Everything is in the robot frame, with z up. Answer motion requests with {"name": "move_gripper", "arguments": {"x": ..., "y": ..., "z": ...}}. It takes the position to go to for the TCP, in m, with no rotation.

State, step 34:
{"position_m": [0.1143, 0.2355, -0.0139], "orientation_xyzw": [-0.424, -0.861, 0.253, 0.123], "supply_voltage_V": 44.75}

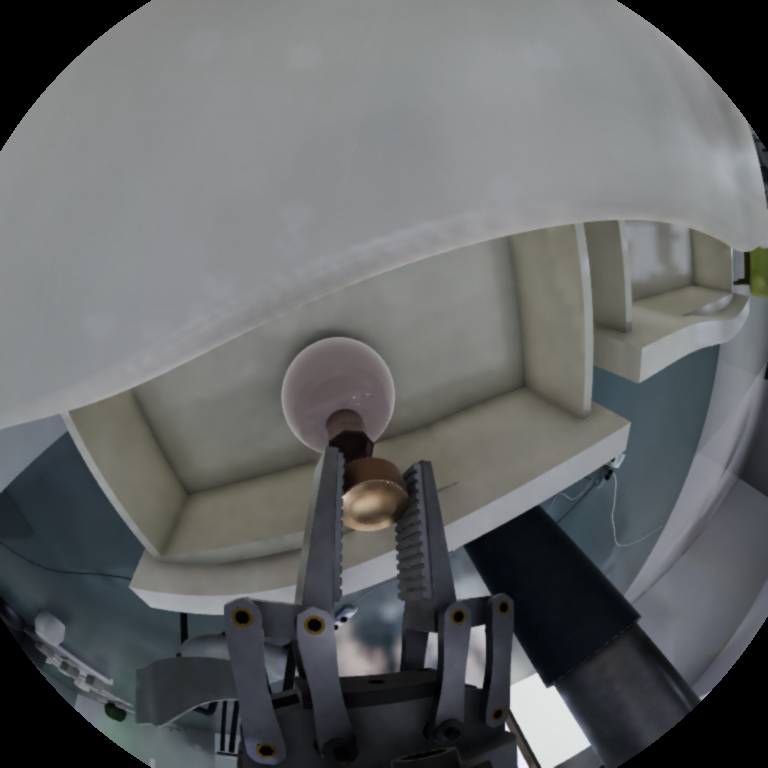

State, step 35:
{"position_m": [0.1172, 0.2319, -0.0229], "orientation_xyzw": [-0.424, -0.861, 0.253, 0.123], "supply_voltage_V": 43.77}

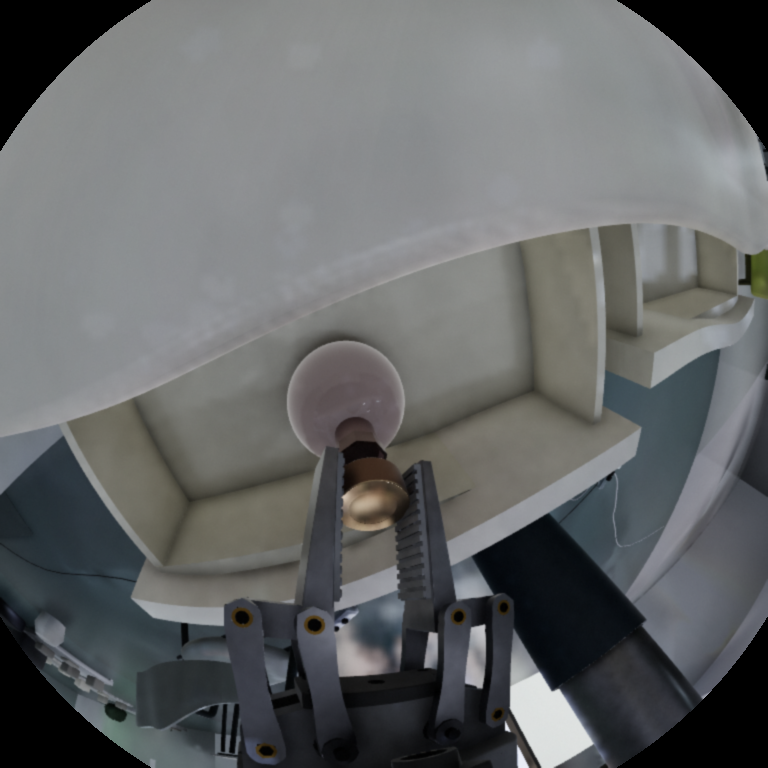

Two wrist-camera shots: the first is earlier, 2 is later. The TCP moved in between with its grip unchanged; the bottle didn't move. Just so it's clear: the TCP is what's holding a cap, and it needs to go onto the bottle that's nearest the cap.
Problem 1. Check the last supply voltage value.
43.77 V
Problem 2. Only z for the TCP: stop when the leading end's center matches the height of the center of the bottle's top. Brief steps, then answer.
Now at [0.1172, 0.2319, -0.0229]
Move by [0.0000, 0.0000, -0.0177]
x: 0.1172 + 0.0000 = 0.1172
y: 0.2319 + 0.0000 = 0.2319
z: -0.0229 - 0.0177 = -0.0406
=> {"name": "move_gripper", "arguments": {"x": 0.1172, "y": 0.2319, "z": -0.0406}}
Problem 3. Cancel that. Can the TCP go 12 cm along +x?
{"name": "move_gripper", "arguments": {"x": 0.2372, "y": 0.2319, "z": -0.0229}}
